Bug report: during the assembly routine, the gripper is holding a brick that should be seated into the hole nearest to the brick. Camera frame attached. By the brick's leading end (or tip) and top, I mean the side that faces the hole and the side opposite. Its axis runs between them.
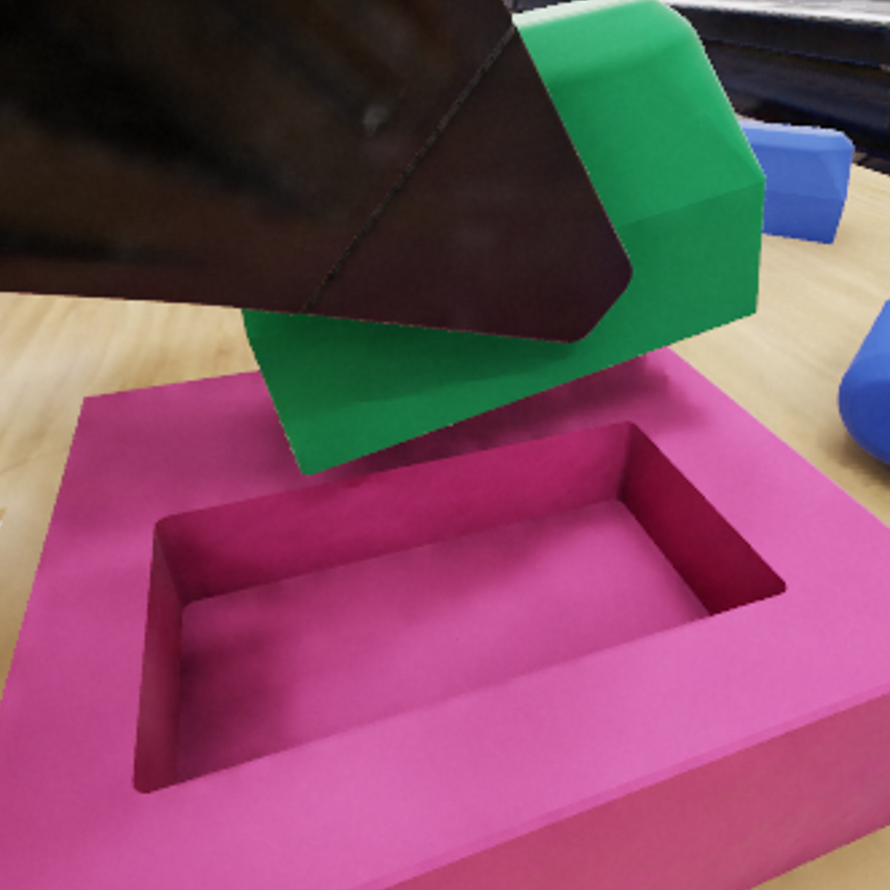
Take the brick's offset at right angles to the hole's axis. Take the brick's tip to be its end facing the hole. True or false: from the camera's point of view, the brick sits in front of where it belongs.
False
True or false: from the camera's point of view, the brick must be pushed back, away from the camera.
False
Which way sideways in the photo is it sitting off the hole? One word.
right
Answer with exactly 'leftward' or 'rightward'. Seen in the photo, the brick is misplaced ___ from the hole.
rightward
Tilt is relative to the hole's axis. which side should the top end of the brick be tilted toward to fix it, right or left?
right
